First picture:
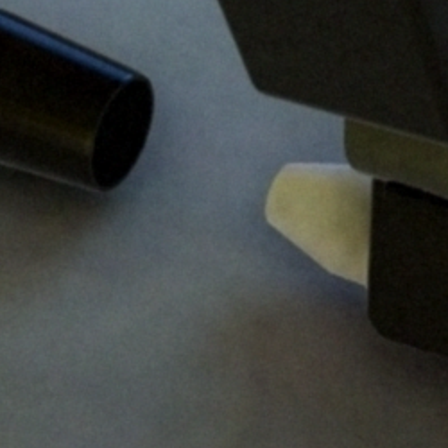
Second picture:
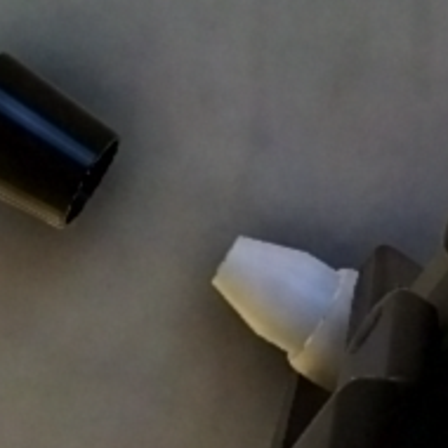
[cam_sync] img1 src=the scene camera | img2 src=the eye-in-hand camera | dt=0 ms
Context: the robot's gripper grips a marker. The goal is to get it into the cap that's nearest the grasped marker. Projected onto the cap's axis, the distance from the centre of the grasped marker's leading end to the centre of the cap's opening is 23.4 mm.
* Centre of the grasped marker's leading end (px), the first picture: (281, 193)
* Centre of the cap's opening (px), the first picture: (121, 133)
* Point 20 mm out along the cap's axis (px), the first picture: (255, 183)
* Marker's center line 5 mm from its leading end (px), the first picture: (315, 206)
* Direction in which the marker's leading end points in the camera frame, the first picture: [-0.86, -0.31, 0.41]
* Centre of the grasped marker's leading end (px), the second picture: (225, 258)
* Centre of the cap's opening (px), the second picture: (92, 182)
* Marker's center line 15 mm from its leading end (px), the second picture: (308, 309)
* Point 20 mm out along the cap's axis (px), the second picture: (203, 251)
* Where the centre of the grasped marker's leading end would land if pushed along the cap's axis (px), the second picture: (94, 178)
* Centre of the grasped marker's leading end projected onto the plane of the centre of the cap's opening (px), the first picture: (124, 134)

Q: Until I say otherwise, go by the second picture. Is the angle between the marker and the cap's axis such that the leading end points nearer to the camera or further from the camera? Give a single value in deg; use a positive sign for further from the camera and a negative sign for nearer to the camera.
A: 0
